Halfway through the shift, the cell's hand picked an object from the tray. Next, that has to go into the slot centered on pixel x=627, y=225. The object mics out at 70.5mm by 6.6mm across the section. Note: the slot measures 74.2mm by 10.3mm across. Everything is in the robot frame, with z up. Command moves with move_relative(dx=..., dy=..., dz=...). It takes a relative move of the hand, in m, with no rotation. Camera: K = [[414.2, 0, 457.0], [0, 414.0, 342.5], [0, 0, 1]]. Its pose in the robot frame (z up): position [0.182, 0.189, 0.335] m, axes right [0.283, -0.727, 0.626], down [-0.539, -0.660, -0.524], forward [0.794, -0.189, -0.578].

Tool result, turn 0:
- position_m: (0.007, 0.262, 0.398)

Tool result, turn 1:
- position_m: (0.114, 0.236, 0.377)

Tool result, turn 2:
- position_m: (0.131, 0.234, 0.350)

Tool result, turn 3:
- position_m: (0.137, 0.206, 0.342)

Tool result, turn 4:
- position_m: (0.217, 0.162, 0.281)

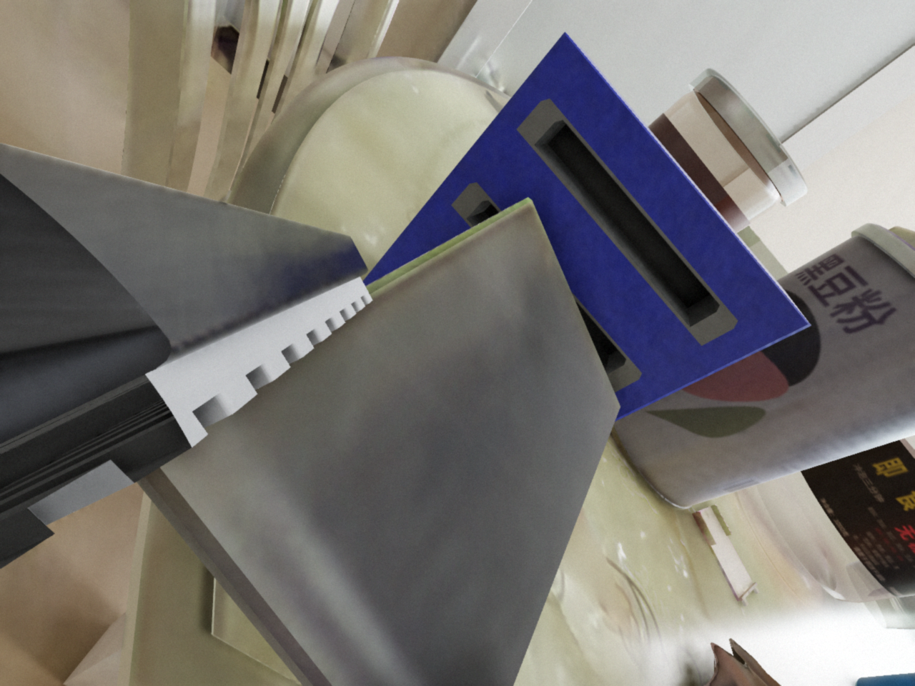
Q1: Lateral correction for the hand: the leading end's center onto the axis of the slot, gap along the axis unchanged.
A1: move_relative(dx=0.001, dy=0.008, dz=0.024)
